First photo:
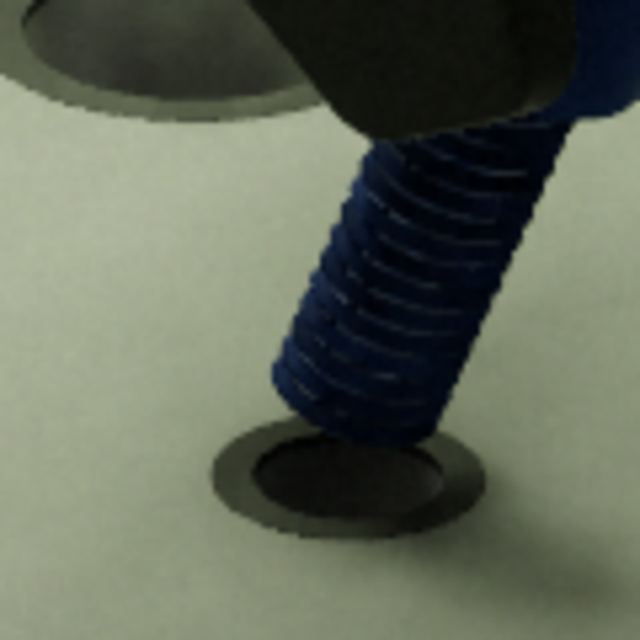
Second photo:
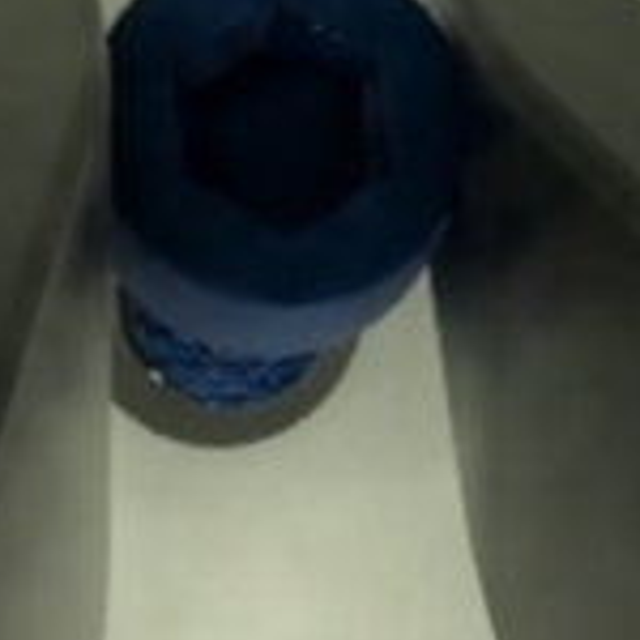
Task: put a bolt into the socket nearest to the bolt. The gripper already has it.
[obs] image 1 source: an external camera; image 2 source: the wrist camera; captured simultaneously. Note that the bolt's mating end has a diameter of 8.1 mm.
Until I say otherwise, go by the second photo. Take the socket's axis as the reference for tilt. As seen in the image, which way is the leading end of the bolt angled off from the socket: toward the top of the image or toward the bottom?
bottom

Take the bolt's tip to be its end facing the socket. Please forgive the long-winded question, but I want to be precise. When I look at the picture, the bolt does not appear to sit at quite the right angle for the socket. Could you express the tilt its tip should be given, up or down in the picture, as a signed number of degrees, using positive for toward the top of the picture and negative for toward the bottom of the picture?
+18.3°

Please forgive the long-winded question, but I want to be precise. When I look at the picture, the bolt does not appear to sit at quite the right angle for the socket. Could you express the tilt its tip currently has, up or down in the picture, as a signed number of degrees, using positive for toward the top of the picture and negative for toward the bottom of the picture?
-18.3°

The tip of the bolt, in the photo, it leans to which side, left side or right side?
right
